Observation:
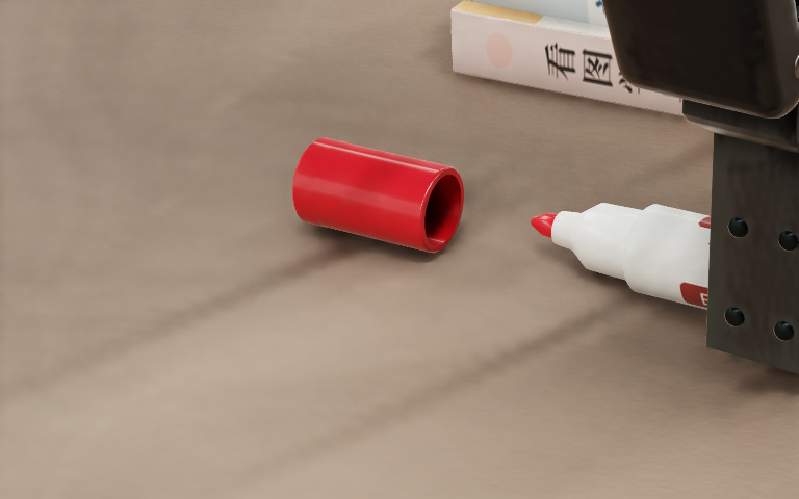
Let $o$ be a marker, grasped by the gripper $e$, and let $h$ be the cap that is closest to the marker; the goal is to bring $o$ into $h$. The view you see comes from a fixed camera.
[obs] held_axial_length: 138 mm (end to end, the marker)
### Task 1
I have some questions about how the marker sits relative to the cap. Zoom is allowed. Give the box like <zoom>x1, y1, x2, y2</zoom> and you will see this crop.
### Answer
<zoom>360, 50, 690, 380</zoom>
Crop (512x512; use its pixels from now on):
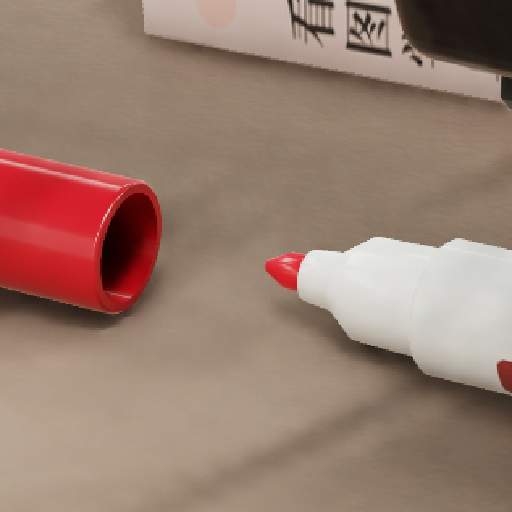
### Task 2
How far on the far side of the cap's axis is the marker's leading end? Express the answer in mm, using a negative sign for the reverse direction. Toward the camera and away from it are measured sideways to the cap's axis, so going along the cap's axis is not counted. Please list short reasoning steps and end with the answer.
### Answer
Leading end at (268, 265), cap at (129, 248)
Gap along the axis ≈ 14.9 mm
Pushed straight in, it lands at (161, 240)
Its miss has a component of 29.9 px further from the camera
Scale that way ≈ 3.7 px/mm
Offset = 29.9 / 3.7 = 8.1 mm
Final answer: 8.1
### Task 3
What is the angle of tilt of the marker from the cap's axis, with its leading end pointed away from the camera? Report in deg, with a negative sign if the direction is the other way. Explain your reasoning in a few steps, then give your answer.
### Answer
If it were straight, the marker would be seen about 65° from end-on
It's seen about 61° from end-on
Its back end leans 65 - 61 = 4° nearer to the camera, so its leading end points further from the camera
Final answer: 4
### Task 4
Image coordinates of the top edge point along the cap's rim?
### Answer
(142, 192)
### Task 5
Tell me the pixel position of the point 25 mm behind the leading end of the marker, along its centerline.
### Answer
(449, 308)
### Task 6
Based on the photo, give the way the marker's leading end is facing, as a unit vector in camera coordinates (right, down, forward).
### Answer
[-0.82, -0.21, 0.53]
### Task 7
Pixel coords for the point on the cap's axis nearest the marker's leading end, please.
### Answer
(237, 273)
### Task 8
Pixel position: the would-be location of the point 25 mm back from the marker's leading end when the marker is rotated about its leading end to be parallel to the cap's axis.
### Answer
(455, 309)
